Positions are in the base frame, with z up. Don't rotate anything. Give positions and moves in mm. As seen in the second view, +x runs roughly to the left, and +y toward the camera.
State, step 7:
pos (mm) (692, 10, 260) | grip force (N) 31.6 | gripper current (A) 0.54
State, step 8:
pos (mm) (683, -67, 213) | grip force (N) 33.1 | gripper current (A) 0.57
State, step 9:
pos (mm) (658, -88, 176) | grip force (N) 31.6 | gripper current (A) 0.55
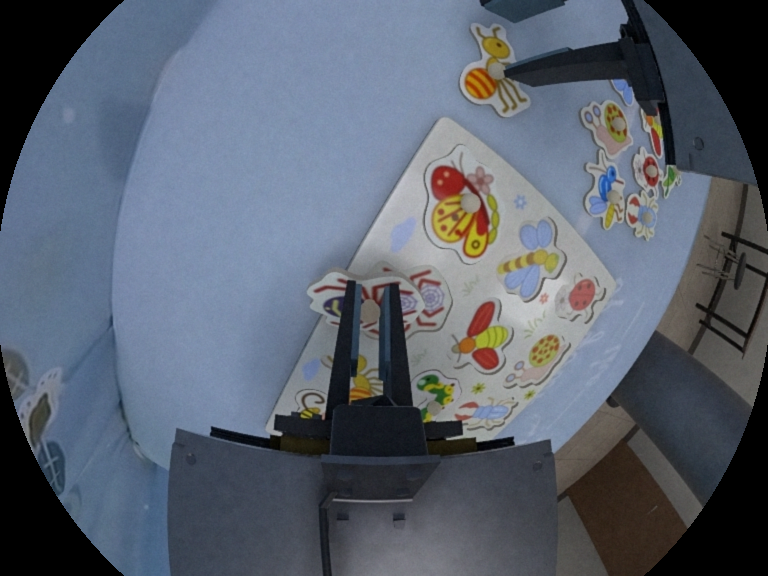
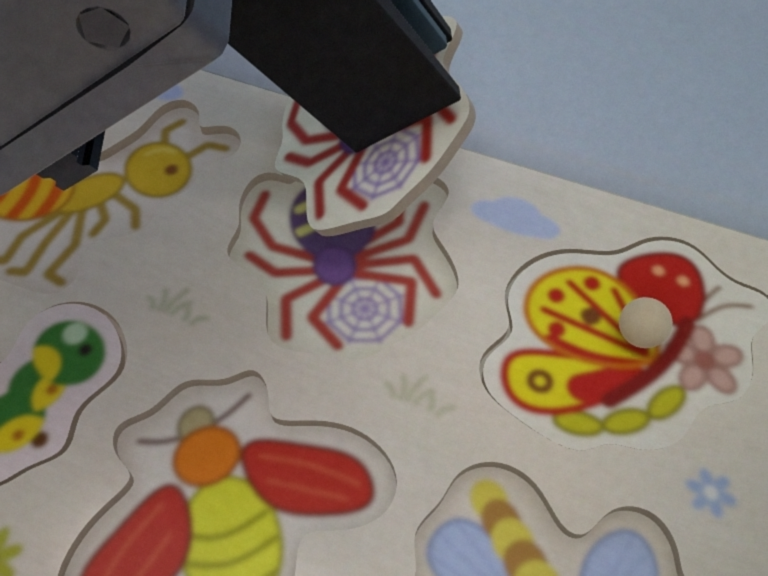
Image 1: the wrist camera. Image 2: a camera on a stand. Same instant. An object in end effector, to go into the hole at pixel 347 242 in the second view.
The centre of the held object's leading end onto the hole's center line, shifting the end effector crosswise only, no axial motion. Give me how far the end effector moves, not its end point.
(9, 25, 0)
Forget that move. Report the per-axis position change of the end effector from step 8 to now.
(-25, -21, -37)
